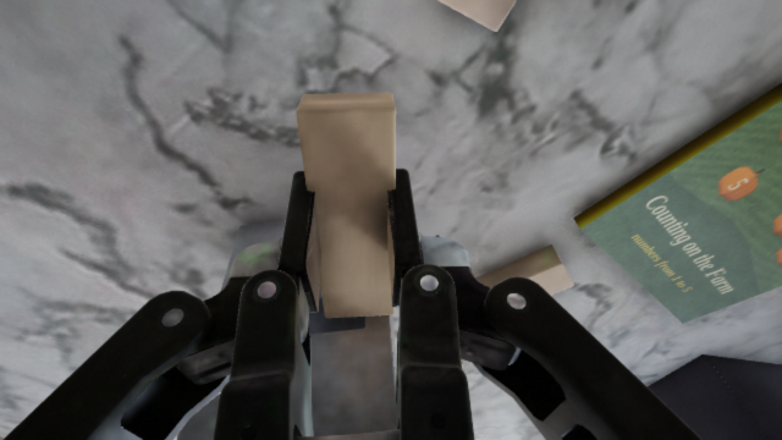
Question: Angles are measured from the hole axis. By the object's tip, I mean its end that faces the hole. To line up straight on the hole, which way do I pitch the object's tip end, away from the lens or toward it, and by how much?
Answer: Away from the lens, 8°

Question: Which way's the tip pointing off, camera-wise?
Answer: Toward the camera.

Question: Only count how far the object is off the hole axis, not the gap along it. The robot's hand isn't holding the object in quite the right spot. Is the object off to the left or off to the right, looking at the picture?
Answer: It's off to the right.

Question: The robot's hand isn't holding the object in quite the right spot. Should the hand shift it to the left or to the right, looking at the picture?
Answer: It should shift it to the left.

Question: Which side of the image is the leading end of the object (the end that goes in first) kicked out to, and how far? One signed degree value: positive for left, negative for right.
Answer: 7°
